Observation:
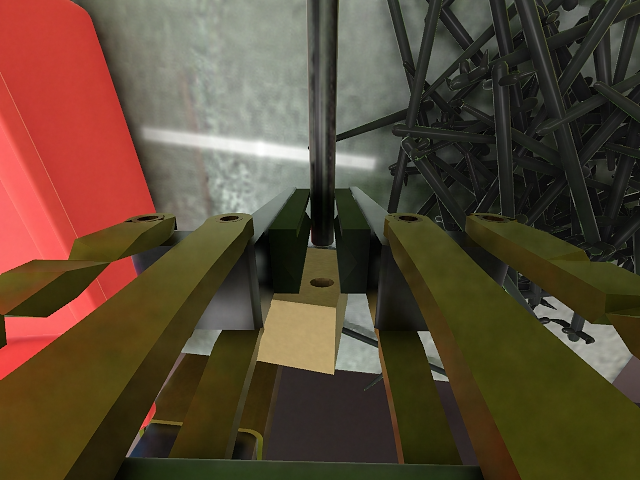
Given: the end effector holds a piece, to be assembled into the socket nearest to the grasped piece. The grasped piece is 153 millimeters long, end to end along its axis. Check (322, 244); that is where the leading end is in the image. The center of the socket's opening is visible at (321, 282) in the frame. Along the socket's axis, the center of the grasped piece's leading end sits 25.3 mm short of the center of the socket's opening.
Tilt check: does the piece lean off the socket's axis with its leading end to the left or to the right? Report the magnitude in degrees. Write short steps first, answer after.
Leading end at (322, 244)
50 mm back along its center line: (322, 148)
If it were straight, that would be at (323, 148)
The difference has a component of 0.5 px to the left
At about 2.09 px/mm, that's 0.5 / 2.09 = 0.2 mm
Its tail end leans asin(0.2 / 50) = 0° that way
Answer: 0°

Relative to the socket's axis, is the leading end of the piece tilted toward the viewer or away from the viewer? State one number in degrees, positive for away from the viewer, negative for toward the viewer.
3
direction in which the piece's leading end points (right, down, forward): [0.00, 0.91, 0.41]
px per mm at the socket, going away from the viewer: 0.9
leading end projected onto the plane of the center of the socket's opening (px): (322, 283)
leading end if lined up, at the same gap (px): (322, 243)
